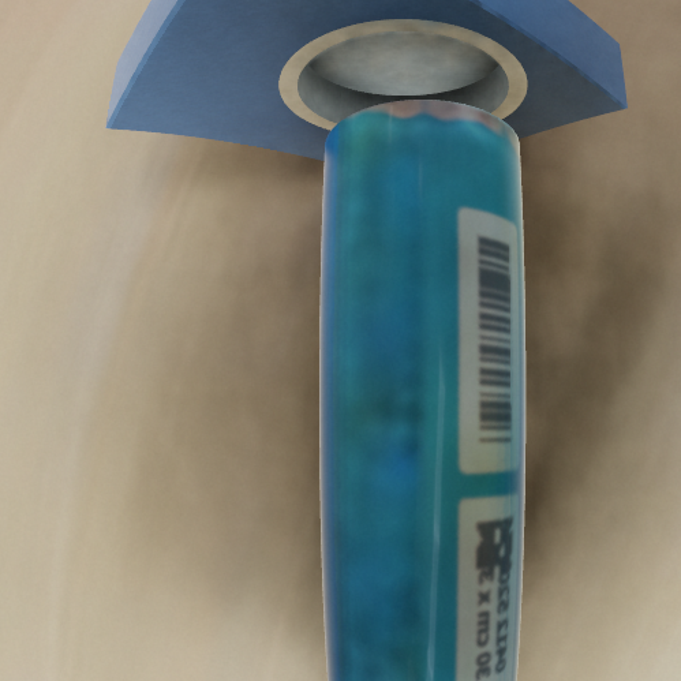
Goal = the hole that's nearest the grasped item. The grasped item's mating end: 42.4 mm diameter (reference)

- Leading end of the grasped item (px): (422, 142)
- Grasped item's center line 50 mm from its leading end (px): (422, 350)
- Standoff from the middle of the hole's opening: 11.9 mm
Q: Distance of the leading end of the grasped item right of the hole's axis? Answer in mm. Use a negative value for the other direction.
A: +4.3
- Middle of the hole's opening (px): (403, 89)
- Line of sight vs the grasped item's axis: 62°
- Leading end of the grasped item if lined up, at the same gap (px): (402, 131)
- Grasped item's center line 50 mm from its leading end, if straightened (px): (421, 349)
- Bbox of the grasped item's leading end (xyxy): [325, 96, 518, 177]
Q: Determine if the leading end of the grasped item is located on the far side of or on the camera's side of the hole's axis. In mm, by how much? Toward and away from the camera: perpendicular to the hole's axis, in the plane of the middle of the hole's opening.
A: Far side, 5.6 mm
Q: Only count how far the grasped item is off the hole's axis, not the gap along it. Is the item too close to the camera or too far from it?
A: Too far
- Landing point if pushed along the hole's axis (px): (422, 101)
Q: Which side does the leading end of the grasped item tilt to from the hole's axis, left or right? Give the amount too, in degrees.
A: 0°
